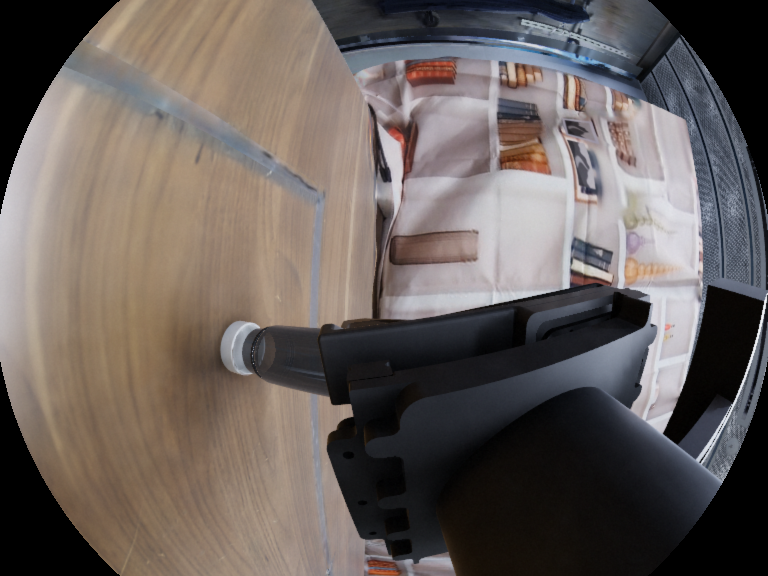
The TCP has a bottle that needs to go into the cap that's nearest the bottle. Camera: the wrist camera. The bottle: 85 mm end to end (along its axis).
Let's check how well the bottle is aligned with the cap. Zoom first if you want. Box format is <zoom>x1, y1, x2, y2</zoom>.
<zoom>190, 250, 350, 410</zoom>
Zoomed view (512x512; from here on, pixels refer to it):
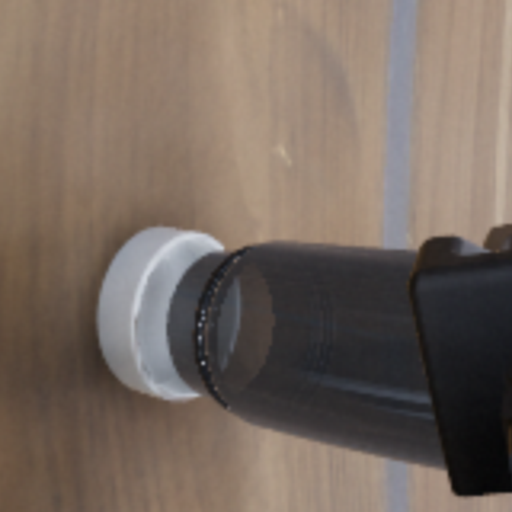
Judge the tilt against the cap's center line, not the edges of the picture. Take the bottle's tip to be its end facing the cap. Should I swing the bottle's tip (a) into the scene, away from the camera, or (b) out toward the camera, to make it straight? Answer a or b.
b
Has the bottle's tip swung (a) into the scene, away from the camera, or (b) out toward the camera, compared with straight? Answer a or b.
a
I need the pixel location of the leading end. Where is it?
(223, 324)
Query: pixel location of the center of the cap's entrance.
(191, 318)
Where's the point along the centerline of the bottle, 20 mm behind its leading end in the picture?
(294, 337)
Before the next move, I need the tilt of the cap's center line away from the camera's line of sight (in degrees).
51
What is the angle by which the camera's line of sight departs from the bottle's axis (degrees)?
43
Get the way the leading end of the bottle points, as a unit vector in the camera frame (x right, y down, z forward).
[-0.93, 0.02, 0.36]
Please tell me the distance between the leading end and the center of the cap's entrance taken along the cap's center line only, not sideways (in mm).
8.5
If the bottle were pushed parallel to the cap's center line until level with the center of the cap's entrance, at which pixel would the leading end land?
(191, 317)
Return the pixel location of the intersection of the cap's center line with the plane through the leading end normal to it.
(222, 325)
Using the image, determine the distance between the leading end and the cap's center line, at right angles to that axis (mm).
0.2
